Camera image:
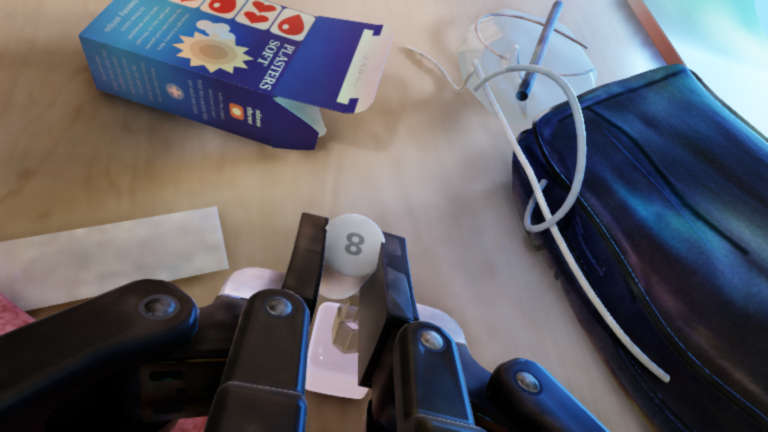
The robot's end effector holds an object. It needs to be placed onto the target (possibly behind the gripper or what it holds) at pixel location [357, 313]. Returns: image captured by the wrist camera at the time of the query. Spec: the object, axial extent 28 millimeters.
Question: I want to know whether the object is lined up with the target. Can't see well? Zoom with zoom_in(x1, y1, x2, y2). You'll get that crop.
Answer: zoom_in(240, 180, 460, 400)
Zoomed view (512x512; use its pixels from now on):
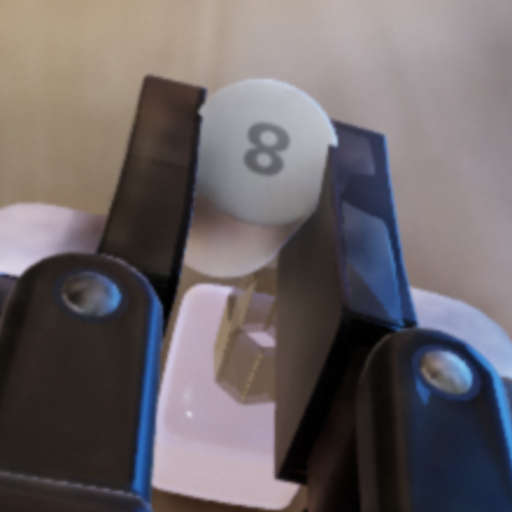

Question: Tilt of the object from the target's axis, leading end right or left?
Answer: Left

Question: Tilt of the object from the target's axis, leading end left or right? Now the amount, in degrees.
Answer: Left, 7.1°

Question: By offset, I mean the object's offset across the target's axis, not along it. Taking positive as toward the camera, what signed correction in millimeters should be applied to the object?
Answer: +7 mm

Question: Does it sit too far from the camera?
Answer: Yes.

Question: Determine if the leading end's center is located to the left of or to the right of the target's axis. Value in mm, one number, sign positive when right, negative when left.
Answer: -10

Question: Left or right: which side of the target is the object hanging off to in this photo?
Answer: left

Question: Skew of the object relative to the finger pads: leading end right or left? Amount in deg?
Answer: Right, 0.3°

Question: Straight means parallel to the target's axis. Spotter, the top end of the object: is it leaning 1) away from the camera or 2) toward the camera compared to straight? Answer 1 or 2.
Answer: 2

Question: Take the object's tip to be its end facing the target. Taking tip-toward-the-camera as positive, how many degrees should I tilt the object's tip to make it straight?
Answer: 8.2 degrees
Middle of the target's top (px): [274, 311]
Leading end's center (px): [224, 211]
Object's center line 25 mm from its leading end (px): [261, 155]
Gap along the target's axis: 11 mm
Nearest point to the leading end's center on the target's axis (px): [284, 283]
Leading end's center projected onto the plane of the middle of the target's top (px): [217, 243]
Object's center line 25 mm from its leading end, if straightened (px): [243, 120]
